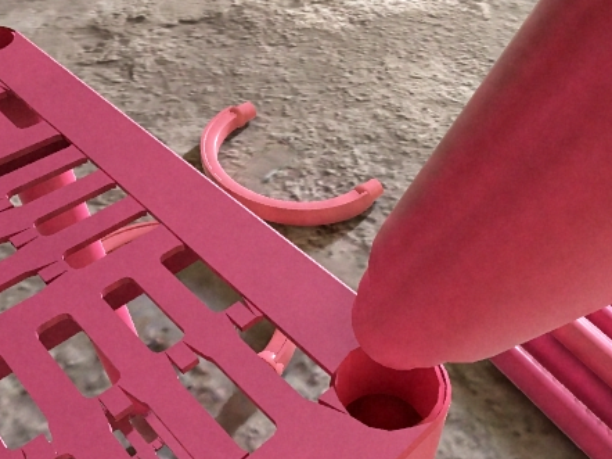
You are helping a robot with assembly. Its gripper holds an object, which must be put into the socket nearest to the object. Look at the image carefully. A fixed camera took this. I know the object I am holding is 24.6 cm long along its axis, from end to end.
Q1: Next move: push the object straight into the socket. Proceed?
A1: No. Tilt the object's upper end 15.4° to the left and 20.7° away from the viewer, pivoting on its bottom. Then guide it straight in.
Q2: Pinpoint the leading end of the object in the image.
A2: [399, 319]
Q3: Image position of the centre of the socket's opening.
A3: [387, 383]
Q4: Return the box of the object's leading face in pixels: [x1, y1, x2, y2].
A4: [351, 272, 446, 369]
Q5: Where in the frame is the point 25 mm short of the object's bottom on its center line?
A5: [453, 275]
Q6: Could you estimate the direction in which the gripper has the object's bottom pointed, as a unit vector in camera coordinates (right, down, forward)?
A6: [-0.22, 0.33, 0.92]
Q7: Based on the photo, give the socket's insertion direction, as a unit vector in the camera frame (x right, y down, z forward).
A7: [-0.02, 0.68, 0.73]
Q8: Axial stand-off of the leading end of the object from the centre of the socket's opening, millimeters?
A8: 21.2 mm
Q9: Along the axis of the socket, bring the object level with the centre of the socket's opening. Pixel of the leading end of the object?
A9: [391, 383]
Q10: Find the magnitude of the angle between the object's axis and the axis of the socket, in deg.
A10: 25.6
